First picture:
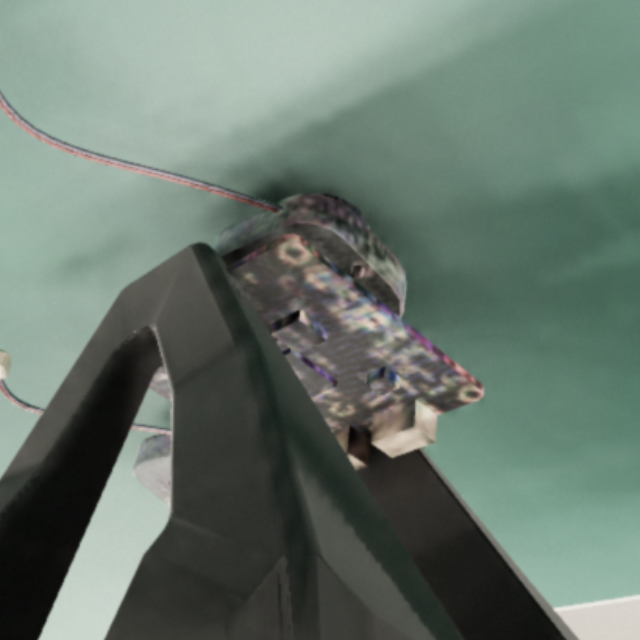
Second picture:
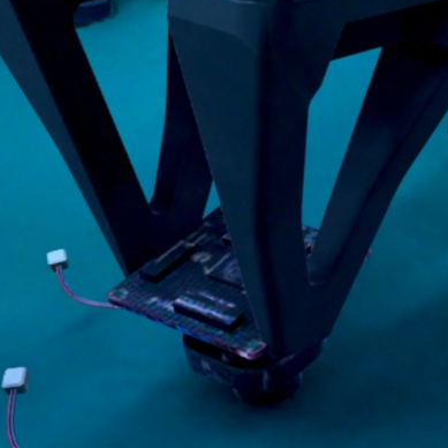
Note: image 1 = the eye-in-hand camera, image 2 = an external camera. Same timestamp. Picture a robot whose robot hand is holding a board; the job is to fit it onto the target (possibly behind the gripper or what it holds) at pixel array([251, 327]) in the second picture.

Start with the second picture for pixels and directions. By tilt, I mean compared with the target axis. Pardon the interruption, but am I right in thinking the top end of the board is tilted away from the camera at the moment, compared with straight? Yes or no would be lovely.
No
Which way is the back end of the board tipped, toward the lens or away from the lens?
Toward the lens
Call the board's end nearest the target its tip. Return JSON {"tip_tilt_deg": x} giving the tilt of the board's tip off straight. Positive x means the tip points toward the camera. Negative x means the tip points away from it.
{"tip_tilt_deg": -2}
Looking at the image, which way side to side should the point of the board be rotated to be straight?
Right
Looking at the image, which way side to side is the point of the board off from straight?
Left
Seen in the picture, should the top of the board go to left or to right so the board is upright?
left
